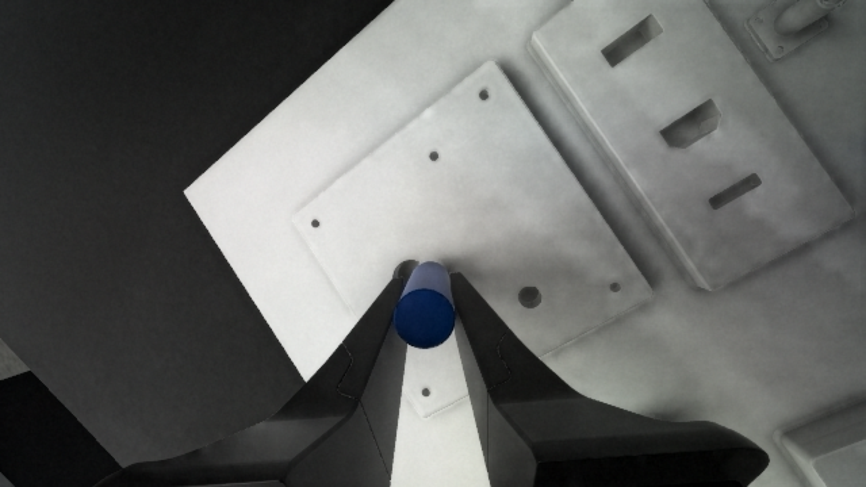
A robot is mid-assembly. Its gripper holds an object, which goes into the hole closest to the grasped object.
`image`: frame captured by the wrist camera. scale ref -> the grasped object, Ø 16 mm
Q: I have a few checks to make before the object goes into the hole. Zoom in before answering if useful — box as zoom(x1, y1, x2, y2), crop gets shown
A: zoom(330, 230, 480, 380)
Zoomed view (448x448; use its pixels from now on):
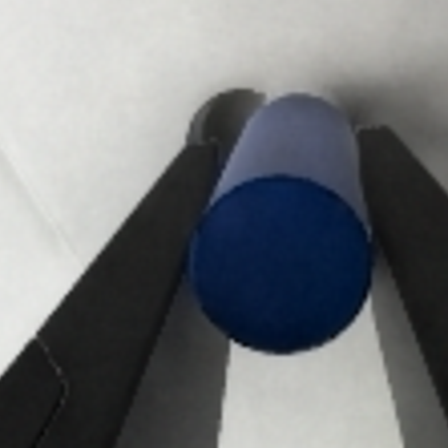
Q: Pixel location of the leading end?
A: (298, 150)
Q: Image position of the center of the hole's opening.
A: (243, 148)
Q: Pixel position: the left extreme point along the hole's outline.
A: (186, 145)
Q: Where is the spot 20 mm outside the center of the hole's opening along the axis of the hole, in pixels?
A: (202, 181)
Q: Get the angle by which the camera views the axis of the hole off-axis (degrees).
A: 19°
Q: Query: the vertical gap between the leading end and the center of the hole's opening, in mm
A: 4.7 mm
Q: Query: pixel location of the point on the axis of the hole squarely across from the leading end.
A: (235, 155)
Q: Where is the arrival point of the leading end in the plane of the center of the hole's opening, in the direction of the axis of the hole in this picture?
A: (304, 143)
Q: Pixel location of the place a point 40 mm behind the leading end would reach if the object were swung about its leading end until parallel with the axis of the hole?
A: (215, 237)
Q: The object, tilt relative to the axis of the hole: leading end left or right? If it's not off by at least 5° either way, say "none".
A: Left
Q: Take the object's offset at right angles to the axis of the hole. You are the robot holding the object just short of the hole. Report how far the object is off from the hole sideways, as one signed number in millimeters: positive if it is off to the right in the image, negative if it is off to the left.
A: +9.0 mm
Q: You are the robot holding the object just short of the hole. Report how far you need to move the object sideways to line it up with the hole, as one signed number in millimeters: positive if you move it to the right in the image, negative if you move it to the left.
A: -9.0 mm
